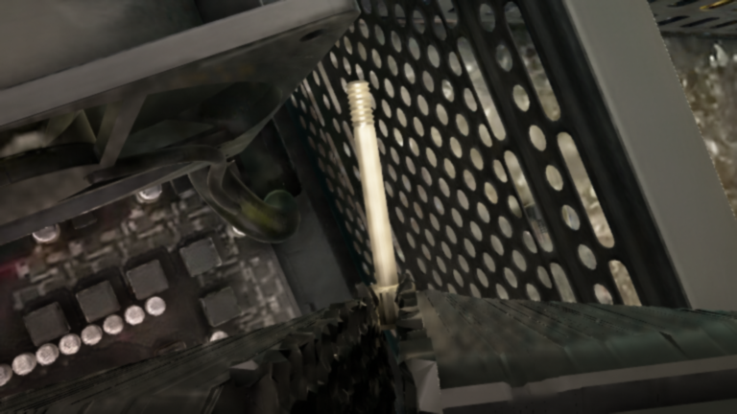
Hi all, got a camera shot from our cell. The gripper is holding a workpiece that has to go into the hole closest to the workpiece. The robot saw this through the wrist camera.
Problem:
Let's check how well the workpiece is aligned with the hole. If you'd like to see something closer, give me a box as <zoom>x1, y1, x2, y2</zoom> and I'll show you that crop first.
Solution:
<zoom>210, 0, 600, 390</zoom>
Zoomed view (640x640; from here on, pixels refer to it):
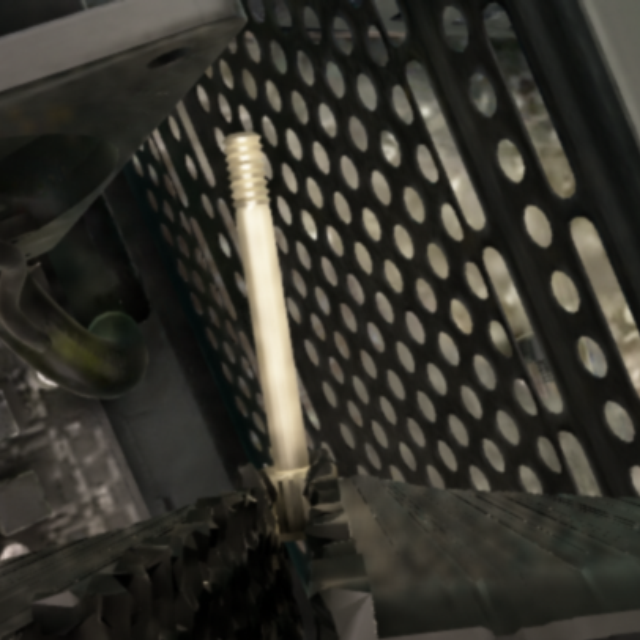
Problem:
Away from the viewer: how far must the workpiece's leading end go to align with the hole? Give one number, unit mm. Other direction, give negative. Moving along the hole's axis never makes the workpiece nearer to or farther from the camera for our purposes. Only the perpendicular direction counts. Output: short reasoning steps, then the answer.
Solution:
Leading end at (240, 134), hole at (168, 57)
Gap along the axis ≈ 8.4 mm
Pushed straight in, it lands at (203, 46)
Its miss has a component of 3.5 px away from the viewer
Scale that way ≈ 2.24 px/mm
Offset = 3.5 / 2.24 = 1.6 mm
Answer: -1.6
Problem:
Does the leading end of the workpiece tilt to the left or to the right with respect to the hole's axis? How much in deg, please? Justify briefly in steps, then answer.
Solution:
Leading end at (240, 134)
30 mm back along its center line: (292, 467)
If it were straight, that would be at (373, 444)
The difference has a component of 83.4 px to the left
At about 11.2 px/mm, that's 83.4 / 11.2 = 7.4 mm
Its tail end leans asin(7.4 / 30) = 14° that way, so its leading end points to the right
Answer: right, 14 degrees
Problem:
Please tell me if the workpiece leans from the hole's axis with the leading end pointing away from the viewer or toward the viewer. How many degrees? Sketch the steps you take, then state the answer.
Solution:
If it were straight, the workpiece would be seen about 83° from end-on
It's seen about 82° from end-on
Its tail end leans 83 - 82 = 1° toward the viewer, so its leading end points away from the viewer
Answer: away, 1 degree
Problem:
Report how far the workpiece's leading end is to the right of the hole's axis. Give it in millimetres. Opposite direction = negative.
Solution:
+3.2
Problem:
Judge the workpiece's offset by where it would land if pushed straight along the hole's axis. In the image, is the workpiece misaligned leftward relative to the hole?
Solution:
No
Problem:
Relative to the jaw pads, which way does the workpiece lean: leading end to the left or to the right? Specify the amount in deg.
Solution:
left, 1 degree
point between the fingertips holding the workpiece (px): (306, 545)
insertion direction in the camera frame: [-0.39, -0.92, -0.04]
